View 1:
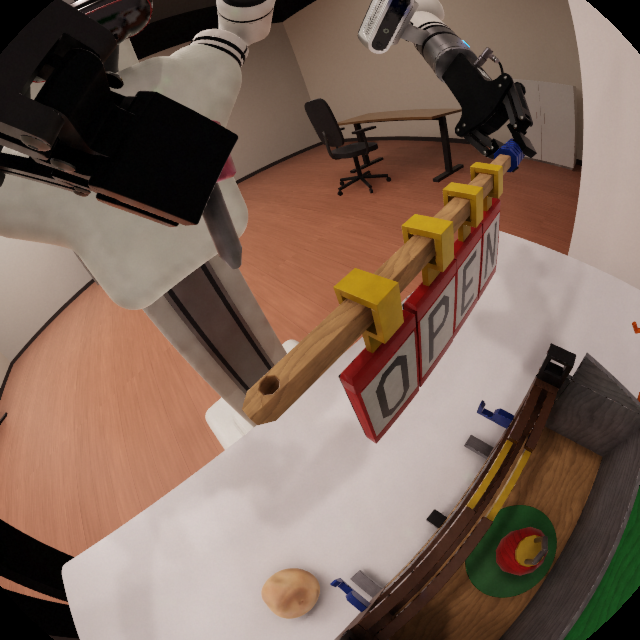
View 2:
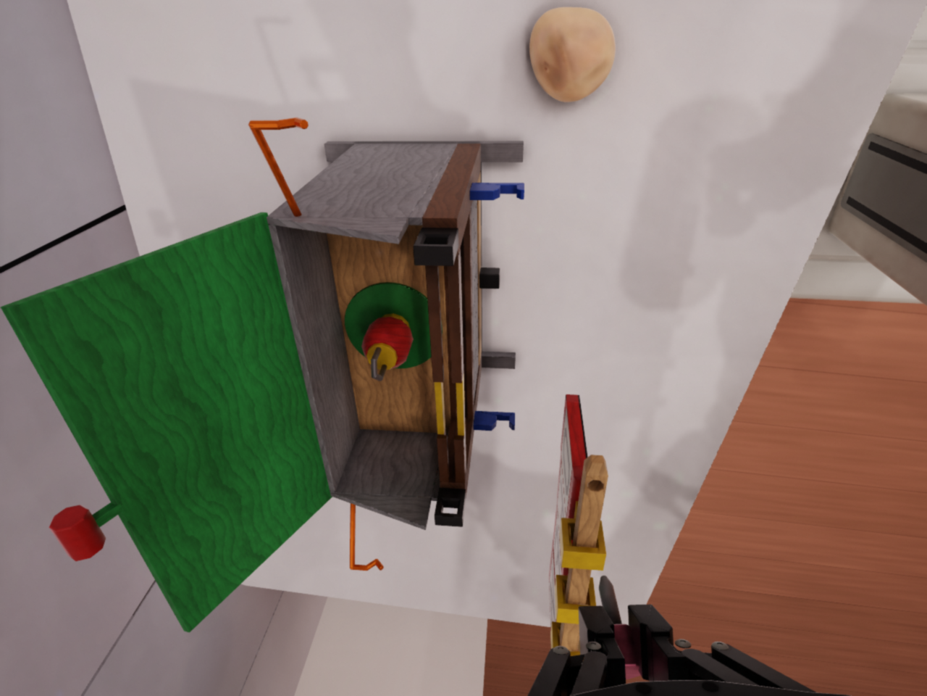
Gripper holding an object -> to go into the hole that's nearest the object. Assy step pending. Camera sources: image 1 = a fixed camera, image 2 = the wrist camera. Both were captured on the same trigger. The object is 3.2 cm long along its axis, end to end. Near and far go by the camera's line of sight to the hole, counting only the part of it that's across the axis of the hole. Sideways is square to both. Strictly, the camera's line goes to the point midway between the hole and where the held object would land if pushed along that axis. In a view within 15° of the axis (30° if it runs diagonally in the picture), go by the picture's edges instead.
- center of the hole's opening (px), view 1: [269, 385]
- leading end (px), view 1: [237, 267]
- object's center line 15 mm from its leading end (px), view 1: [212, 204]
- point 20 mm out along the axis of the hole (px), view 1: [236, 340]
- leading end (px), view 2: [603, 576]
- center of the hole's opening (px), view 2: [595, 485]
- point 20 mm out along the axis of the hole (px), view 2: [601, 525]
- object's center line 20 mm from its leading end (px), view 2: [616, 633]
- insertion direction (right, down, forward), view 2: [0.10, -0.54, 0.83]
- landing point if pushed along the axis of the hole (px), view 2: [593, 501]
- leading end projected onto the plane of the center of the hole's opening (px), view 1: [292, 363]
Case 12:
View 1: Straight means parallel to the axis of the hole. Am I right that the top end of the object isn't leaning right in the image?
No
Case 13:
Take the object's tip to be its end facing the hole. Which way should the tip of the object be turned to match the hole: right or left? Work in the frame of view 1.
Right
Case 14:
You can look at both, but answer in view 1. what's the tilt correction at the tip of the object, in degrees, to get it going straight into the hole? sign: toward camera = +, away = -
-8°
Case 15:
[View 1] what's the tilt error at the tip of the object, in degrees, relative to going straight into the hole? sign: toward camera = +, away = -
+8°
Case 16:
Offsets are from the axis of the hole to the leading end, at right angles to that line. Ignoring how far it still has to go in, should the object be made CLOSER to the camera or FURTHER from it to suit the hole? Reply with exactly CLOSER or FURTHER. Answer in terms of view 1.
CLOSER
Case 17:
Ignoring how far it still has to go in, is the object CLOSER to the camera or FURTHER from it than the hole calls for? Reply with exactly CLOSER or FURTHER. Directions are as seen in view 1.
FURTHER
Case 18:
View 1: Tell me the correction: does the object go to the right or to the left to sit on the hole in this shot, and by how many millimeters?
To the left, 9.2 millimeters
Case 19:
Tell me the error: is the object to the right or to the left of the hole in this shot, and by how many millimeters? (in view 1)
To the right, 9.2 millimeters
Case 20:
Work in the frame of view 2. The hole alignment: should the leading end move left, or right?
right
